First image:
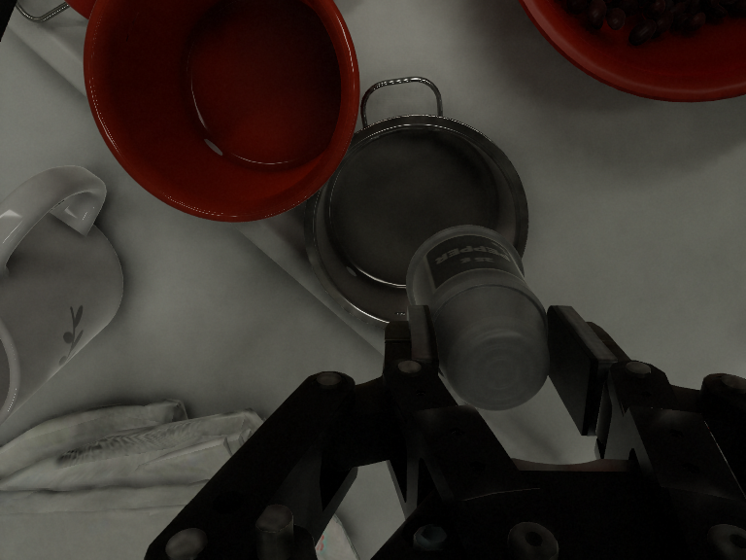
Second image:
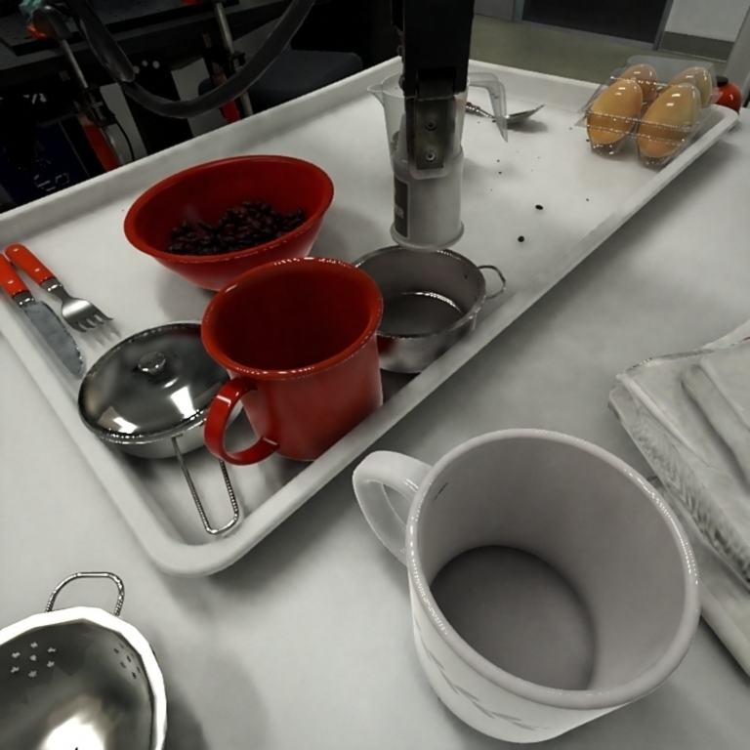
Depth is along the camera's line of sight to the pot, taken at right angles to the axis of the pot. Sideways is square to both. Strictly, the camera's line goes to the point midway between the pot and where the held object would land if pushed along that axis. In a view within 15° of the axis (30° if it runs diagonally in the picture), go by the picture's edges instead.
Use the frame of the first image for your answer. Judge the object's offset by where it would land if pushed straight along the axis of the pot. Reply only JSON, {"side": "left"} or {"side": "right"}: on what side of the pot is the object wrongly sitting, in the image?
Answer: {"side": "right"}

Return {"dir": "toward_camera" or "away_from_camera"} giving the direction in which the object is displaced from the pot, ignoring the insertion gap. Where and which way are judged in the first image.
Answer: {"dir": "away_from_camera"}
